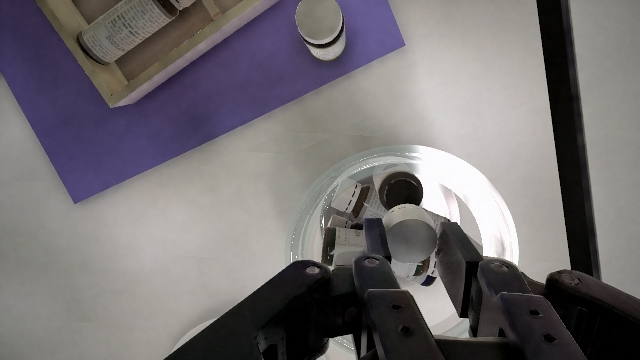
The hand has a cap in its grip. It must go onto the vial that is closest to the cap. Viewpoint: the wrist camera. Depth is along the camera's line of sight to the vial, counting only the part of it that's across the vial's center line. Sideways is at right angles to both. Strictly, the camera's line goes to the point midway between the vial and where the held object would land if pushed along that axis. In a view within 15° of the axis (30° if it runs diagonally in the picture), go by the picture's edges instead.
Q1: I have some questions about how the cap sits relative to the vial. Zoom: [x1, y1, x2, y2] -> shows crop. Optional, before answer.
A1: [330, 140, 460, 270]
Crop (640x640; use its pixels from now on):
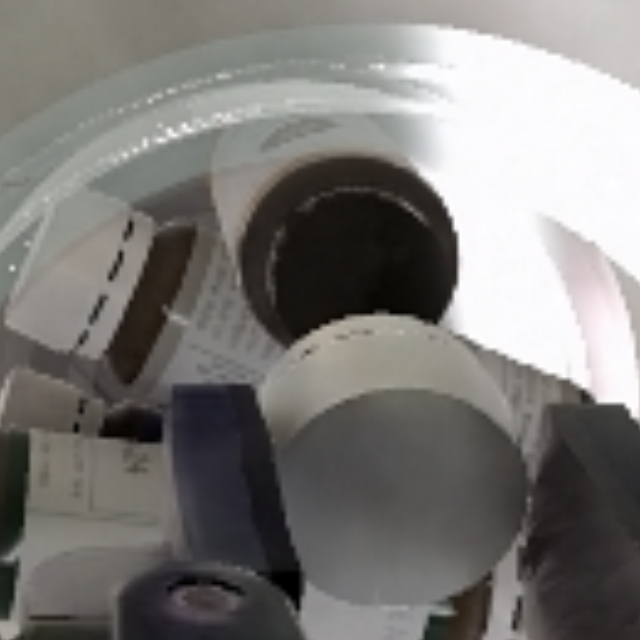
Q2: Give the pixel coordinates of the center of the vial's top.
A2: (360, 283)
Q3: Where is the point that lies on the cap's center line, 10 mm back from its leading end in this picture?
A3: (390, 479)
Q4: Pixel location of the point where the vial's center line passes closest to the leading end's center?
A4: (414, 377)
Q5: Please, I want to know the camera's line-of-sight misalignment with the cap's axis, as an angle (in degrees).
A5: 31
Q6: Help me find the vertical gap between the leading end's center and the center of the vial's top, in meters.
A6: 0.0355
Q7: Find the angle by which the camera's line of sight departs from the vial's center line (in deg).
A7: 15
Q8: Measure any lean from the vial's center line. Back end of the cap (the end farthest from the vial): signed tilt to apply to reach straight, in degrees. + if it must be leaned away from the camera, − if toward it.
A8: -11°
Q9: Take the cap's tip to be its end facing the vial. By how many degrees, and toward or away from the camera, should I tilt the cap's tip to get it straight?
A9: 11 degrees, away from the camera.
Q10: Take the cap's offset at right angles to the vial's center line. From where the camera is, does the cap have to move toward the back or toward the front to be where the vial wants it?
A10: front
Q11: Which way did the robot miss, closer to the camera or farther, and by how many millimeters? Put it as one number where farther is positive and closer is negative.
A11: +1.8 mm
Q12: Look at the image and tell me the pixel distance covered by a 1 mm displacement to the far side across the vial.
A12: 9.3
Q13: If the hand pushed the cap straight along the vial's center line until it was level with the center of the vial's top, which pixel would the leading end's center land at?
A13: (327, 317)
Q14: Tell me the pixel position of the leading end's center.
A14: (373, 419)
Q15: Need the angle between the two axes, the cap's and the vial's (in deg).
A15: 12
